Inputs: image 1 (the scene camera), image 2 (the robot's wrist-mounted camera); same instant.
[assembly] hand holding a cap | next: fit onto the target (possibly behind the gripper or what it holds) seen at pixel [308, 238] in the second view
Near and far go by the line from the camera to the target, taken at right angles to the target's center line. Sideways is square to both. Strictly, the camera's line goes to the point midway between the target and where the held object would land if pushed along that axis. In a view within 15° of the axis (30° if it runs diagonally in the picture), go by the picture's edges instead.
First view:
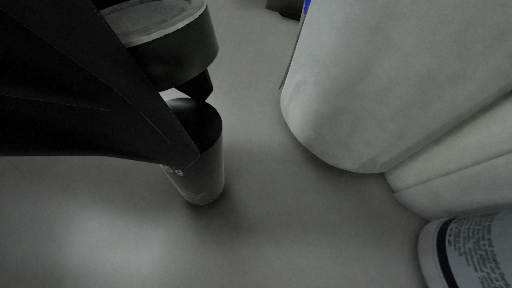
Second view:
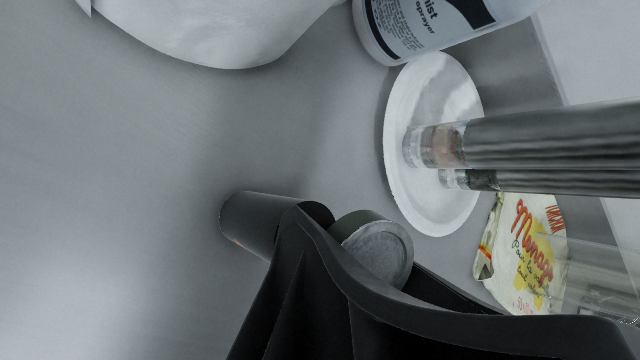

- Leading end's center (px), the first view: (161, 59)
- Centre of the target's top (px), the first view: (182, 124)
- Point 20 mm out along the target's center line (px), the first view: (172, 95)
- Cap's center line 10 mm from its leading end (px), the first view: (141, 25)
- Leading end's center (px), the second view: (356, 254)
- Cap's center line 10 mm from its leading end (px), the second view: (370, 266)
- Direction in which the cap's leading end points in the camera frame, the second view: [-0.44, -0.24, 0.86]
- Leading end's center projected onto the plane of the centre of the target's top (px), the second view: (308, 238)
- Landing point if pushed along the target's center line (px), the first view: (183, 124)
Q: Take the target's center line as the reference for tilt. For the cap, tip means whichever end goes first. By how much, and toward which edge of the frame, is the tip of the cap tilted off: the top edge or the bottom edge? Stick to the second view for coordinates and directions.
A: 15° toward the top edge
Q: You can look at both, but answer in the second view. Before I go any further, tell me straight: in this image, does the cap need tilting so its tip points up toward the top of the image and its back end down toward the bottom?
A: No
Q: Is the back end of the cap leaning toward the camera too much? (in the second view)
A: Yes
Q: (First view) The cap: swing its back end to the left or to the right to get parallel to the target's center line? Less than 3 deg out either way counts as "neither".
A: Right
